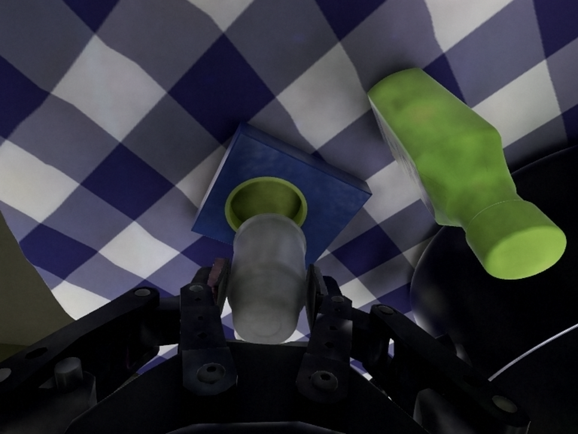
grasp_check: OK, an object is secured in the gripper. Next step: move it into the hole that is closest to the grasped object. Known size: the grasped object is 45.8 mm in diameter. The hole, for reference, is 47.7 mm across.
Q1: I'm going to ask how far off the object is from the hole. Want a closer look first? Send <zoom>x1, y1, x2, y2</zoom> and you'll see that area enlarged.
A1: <zoom>170, 140, 440, 410</zoom>
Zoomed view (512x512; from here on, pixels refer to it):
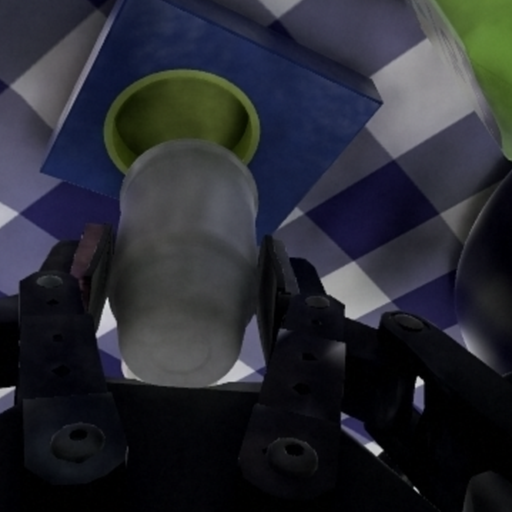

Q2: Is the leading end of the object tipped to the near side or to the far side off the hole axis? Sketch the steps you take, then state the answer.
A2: Leading end at (189, 200)
50 mm back along its center line: (183, 295)
If it were straight, that would be at (194, 329)
The difference has a component of 29.4 px to the near side
At about 2.32 px/mm, that's 29.4 / 2.32 = 12.7 mm
Its back end leans asin(12.7 / 50) = 15° that way, so its leading end points to the far side
Answer: far side

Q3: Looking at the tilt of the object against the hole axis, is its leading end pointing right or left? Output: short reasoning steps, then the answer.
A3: Leading end at (189, 200)
50 mm back along its center line: (183, 295)
If it were straight, that would be at (194, 329)
The difference has a component of 9.8 px left
At about 3.79 px/mm, that's 9.8 / 3.79 = 2.6 mm
Its back end leans asin(2.6 / 50) = 3° that way, so its leading end points right
Answer: right

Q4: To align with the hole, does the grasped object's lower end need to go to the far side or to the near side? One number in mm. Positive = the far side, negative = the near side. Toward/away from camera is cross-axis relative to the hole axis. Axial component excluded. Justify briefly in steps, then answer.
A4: Leading end at (189, 200), hole at (182, 136)
Gap along the axis ≈ 17.6 mm
Pushed straight in, it lands at (188, 166)
Its miss has a component of 30.4 px to the far side
Scale that way ≈ 2.23 px/mm
Offset = 30.4 / 2.23 = 13.6 mm
Answer: -13.6

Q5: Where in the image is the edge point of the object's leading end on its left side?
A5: (120, 202)

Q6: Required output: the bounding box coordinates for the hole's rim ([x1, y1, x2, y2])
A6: [112, 77, 252, 187]

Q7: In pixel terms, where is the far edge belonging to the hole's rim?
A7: (184, 188)

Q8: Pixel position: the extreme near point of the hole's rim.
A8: (180, 76)

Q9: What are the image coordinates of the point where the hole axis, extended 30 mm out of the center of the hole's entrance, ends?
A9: (184, 196)

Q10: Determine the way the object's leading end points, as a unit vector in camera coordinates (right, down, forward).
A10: [-0.02, -0.40, 0.91]

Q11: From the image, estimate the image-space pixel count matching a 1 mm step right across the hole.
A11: 2.9

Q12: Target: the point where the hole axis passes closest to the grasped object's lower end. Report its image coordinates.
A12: (183, 170)
